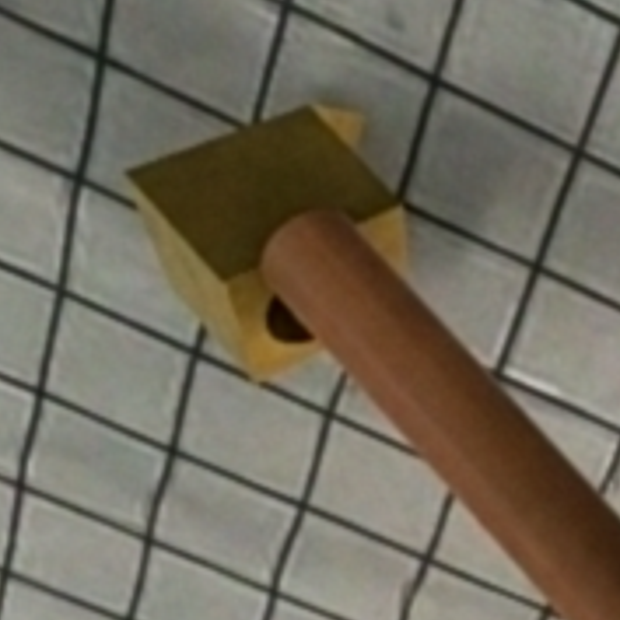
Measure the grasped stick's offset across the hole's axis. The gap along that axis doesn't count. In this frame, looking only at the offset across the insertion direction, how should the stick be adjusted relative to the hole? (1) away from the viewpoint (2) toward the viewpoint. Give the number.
1
